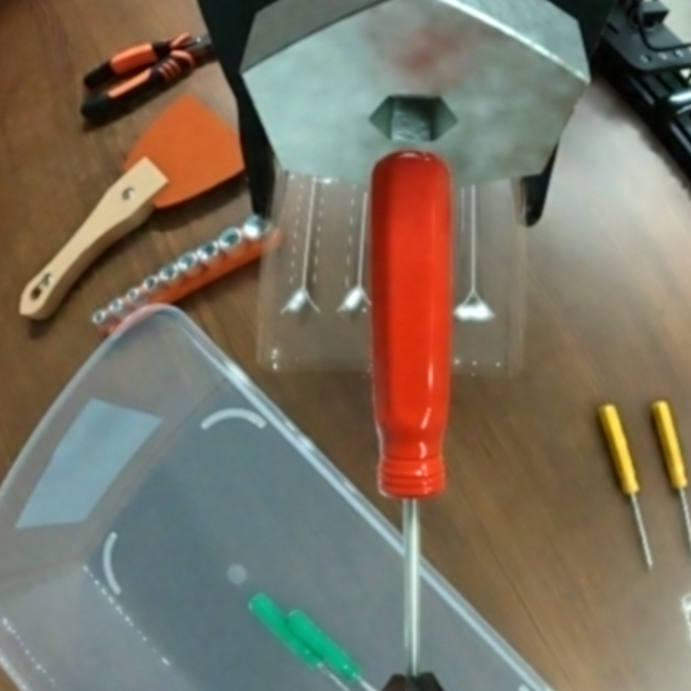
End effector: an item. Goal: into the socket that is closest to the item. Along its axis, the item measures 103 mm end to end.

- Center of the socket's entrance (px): (413, 119)
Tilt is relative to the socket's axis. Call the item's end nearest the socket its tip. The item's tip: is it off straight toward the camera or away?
Toward, by 13°.
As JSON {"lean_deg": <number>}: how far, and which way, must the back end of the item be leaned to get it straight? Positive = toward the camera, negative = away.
{"lean_deg": 13}
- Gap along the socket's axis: 10 mm
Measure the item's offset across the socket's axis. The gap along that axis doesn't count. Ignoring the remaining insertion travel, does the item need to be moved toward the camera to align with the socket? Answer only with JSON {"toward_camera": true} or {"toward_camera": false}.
{"toward_camera": false}
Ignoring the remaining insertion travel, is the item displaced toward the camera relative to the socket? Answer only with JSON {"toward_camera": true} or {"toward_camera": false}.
{"toward_camera": true}
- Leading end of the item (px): (411, 156)
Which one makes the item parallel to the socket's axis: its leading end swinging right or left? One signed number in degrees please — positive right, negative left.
1
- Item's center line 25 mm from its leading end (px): (410, 312)
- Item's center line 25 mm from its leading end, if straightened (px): (408, 304)
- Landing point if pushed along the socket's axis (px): (412, 109)
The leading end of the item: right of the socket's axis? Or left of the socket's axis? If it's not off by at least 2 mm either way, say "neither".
neither
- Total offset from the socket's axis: 3 mm
